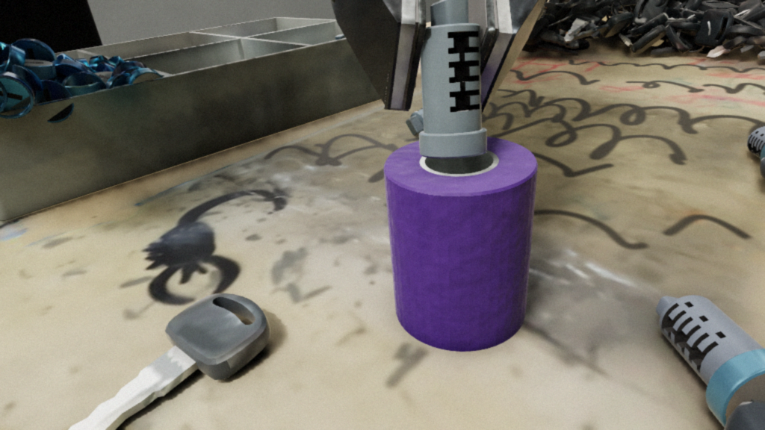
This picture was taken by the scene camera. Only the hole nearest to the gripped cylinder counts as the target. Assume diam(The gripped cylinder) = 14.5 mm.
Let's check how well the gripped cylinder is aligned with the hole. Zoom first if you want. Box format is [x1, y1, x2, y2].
[340, 0, 590, 250]
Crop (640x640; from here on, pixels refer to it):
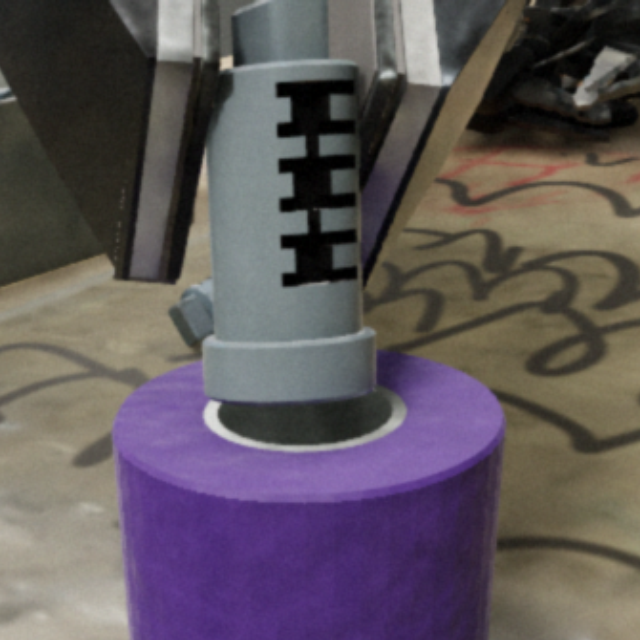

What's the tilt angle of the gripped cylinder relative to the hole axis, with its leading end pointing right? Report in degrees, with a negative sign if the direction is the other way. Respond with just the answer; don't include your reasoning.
1

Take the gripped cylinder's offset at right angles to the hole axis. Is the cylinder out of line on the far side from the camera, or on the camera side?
On the camera side, 3 mm.

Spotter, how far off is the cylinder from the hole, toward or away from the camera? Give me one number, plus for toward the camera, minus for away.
+3 mm

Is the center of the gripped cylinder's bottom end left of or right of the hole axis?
left

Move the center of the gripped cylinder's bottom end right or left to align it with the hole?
right

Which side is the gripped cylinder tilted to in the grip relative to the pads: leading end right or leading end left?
right

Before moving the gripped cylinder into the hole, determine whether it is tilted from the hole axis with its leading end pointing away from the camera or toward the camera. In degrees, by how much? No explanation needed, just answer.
13° toward

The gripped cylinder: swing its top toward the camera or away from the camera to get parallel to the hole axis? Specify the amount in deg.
13° toward

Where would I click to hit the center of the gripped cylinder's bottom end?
[289, 392]

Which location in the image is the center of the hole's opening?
[303, 410]

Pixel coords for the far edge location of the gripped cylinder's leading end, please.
[290, 380]

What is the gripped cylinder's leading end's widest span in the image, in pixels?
172

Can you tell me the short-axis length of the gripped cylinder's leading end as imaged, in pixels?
26

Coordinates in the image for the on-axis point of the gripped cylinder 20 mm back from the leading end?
[282, 147]

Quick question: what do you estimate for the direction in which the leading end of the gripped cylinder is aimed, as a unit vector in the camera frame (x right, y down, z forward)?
[0.07, 0.96, 0.27]

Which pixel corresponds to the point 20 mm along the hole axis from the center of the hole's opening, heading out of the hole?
[303, 181]

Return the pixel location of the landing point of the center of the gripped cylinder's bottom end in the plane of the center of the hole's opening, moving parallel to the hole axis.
[289, 424]

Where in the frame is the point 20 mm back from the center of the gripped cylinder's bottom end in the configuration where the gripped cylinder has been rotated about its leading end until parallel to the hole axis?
[287, 152]

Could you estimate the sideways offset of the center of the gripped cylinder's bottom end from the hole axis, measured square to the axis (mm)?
3
